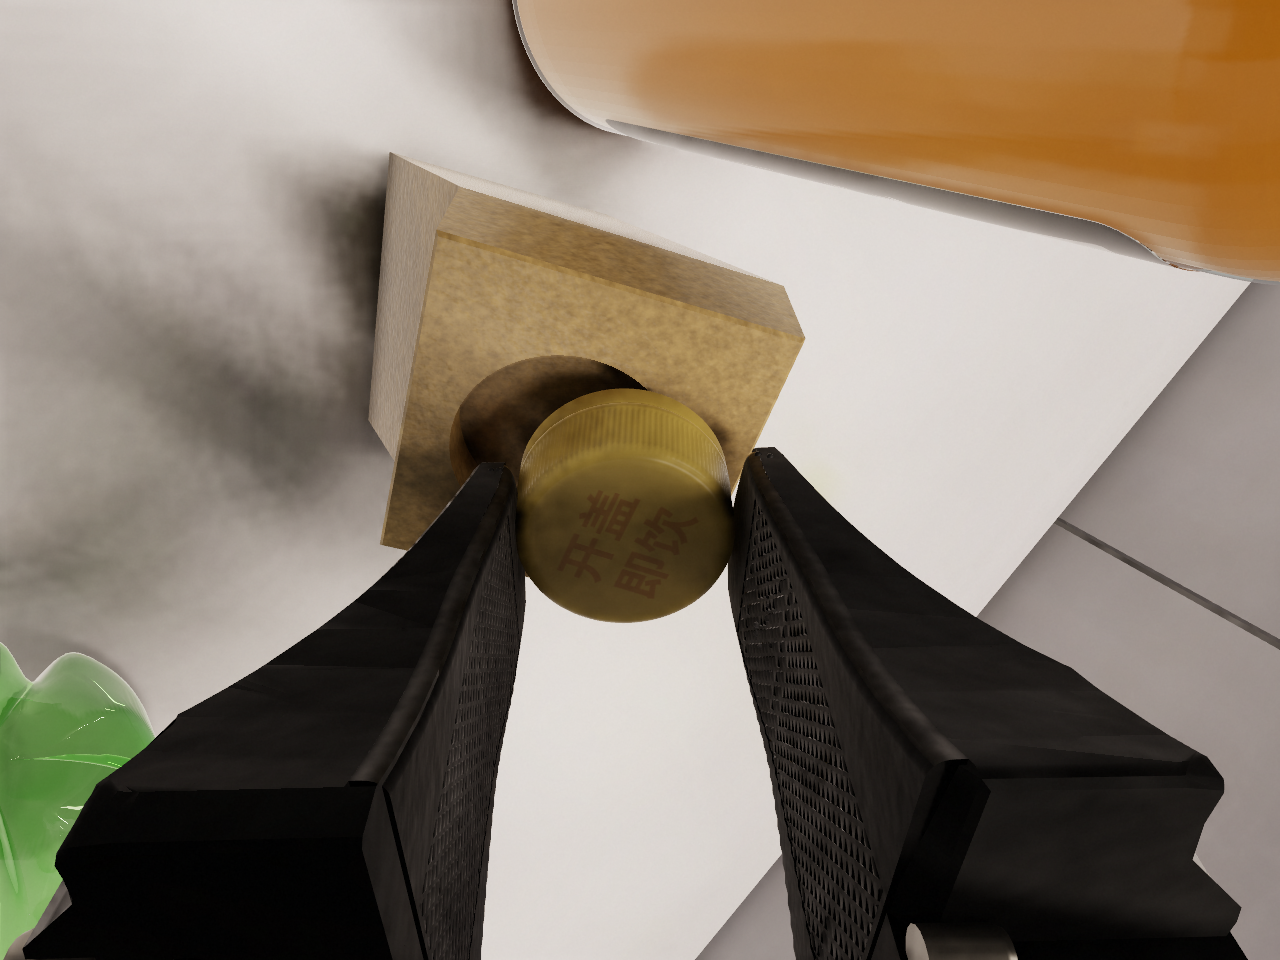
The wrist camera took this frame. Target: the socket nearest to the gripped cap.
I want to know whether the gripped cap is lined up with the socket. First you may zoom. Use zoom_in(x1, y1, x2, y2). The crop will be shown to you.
zoom_in(340, 210, 910, 780)
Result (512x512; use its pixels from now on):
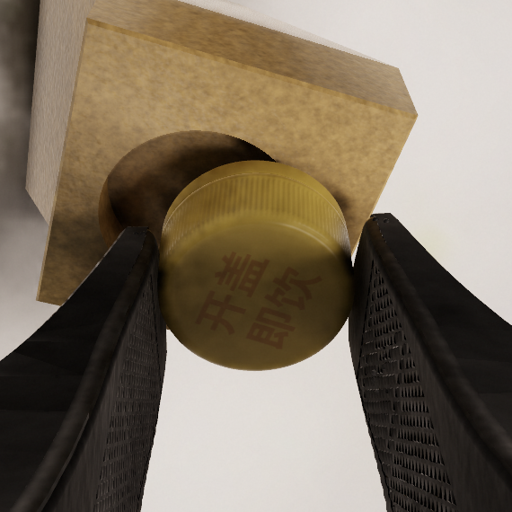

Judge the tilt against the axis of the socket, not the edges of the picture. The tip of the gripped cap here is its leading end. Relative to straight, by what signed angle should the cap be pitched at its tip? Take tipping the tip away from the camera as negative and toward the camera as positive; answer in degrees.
+2°

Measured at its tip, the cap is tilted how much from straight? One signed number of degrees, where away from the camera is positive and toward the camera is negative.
+2°

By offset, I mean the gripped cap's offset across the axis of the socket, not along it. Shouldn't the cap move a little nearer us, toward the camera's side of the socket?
Yes

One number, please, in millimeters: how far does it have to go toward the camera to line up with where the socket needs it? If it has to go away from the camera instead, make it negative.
+1 mm

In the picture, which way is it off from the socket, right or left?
right

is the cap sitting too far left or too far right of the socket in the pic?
too far right

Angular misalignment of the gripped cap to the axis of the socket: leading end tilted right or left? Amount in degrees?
left, 1°

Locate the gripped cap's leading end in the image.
[254, 242]

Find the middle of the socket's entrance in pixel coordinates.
[200, 221]

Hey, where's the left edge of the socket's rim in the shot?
[98, 216]

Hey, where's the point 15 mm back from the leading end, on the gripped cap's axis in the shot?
[256, 295]

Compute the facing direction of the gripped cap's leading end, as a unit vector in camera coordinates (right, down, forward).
[-0.03, -0.55, 0.84]

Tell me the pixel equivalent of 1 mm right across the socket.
5.8

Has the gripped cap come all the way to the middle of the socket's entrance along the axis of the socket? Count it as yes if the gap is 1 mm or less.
no

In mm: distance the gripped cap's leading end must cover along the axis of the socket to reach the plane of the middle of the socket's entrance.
4 mm

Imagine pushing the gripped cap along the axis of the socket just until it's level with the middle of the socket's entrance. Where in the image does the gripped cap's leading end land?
[254, 229]

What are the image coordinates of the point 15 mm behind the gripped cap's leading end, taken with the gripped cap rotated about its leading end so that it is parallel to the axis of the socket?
[255, 298]
